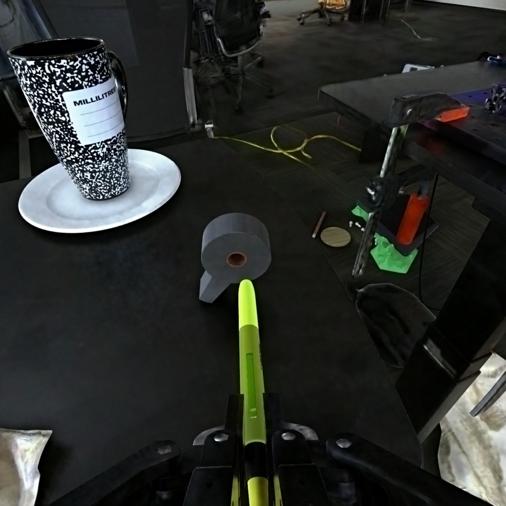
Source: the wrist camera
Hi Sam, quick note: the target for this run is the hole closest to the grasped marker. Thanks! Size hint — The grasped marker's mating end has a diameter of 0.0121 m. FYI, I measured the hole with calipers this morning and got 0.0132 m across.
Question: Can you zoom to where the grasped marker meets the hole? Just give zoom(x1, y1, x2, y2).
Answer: zoom(190, 230, 310, 350)
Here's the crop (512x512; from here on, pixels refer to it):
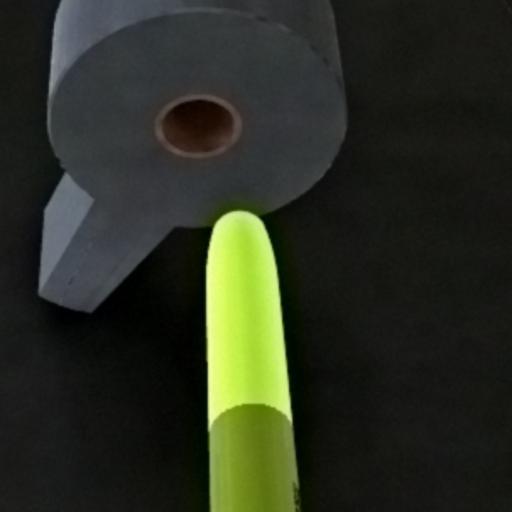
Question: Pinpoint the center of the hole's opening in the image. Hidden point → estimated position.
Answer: (198, 126)
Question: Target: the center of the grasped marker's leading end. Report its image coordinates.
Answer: (239, 228)
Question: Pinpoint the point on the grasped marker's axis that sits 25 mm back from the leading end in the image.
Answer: (244, 320)
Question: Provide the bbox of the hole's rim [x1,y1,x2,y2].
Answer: [161, 99, 234, 153]
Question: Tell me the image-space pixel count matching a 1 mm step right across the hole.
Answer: 5.6
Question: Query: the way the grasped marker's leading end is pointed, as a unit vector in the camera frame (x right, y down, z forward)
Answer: [-0.05, -0.52, 0.85]
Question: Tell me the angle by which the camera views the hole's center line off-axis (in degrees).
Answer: 43
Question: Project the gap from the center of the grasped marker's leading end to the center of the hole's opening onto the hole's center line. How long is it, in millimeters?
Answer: 16.3 mm
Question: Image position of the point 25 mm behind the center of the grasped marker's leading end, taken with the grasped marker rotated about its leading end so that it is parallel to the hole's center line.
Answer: (245, 341)
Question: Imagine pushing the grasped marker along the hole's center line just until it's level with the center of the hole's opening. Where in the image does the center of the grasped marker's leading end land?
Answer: (235, 163)
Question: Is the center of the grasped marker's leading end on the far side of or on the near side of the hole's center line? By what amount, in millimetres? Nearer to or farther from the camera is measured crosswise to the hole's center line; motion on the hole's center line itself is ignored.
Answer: 9.8 mm to the far side
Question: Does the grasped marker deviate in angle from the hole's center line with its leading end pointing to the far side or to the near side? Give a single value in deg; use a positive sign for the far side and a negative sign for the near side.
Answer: 11
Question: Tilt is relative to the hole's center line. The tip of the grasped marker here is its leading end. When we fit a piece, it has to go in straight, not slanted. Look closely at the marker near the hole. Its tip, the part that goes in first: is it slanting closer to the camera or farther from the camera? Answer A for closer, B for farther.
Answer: B
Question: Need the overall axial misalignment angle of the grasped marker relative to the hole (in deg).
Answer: 11
